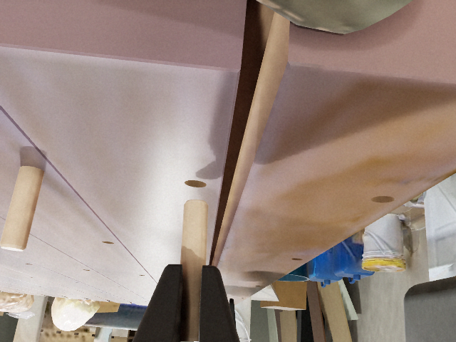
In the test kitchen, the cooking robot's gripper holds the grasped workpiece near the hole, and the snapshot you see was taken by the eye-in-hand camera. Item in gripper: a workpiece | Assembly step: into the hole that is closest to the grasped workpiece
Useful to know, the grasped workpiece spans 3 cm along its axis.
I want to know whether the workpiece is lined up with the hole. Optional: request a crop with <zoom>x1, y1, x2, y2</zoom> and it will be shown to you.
<zoom>100, 150, 290, 340</zoom>
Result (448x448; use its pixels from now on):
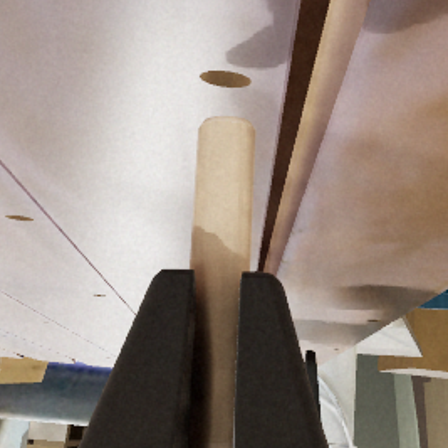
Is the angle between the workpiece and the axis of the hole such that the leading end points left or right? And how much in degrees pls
left, 4°
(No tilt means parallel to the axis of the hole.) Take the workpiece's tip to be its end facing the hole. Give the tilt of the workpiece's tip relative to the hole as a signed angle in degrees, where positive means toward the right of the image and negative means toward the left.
-4°
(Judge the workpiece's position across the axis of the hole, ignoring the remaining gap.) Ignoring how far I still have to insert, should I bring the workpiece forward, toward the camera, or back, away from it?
I should bring it back.
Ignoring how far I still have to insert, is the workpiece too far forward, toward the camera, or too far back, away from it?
It's too far forward.
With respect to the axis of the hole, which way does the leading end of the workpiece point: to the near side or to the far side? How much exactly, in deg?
far side, 1°
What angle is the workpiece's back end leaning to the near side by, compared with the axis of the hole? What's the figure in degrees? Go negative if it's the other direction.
1
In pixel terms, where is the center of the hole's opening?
(225, 79)
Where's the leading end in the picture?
(227, 122)
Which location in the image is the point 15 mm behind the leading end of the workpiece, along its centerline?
(219, 278)
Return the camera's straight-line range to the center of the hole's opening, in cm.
10.7 cm
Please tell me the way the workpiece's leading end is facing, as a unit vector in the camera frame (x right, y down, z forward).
[0.02, -0.93, 0.36]
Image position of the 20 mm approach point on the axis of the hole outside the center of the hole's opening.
(202, 276)
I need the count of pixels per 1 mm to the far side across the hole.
3.0
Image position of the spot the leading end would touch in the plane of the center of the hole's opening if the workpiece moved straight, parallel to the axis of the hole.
(233, 71)
